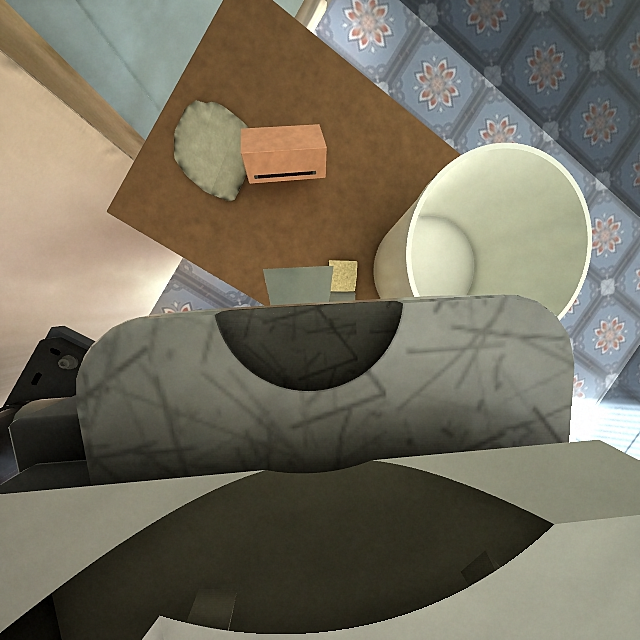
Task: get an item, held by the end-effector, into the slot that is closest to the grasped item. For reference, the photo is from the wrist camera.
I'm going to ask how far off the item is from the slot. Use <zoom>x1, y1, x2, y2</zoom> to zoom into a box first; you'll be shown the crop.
<zoom>170, 120, 400, 350</zoom>
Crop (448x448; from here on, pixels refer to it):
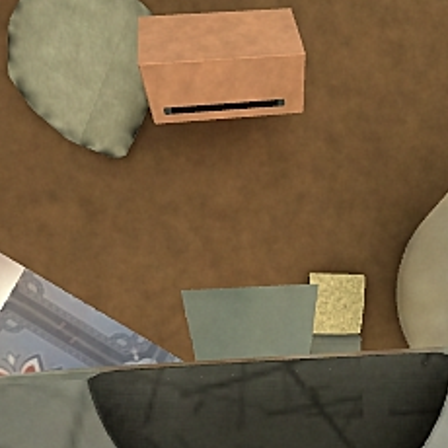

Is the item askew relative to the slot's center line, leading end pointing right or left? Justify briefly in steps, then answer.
Leading end at [250, 287]
30 mm back along its center line: [252, 341]
If it were straight, that would be at [258, 343]
The difference has a component of 5.1 px left
At about 2.4 px/mm, that's 5.1 / 2.4 = 2.1 mm
Its tail end leans asin(2.1 / 30) = 4° that way, so its leading end points right
Final answer: right

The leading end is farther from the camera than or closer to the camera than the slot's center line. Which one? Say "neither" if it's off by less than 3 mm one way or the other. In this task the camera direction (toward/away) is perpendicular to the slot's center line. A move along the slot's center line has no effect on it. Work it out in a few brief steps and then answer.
Leading end at [250, 287], slot at [225, 106]
Gap along the axis ≈ 137.3 mm
Pushed straight in, it lands at [224, 108]
Its miss has a component of 1.0 px farther from the camera
Scale that way ≈ 1.8 px/mm
Offset = 1.0 / 1.8 = 0.6 mm
Final answer: neither

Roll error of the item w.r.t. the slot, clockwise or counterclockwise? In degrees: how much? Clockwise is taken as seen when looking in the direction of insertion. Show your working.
Across its leading end, its midline runs from [181, 291] to [318, 284]
Matched to the slot, that would run from [181, 291] to [318, 284]
So it's rolled about 0°
Final answer: 0 degrees
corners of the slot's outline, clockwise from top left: [170, 107], [277, 99], [277, 106], [172, 114]
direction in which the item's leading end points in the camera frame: [-0.09, -0.87, 0.49]
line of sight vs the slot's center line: 29 degrees
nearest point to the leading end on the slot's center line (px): [251, 287]
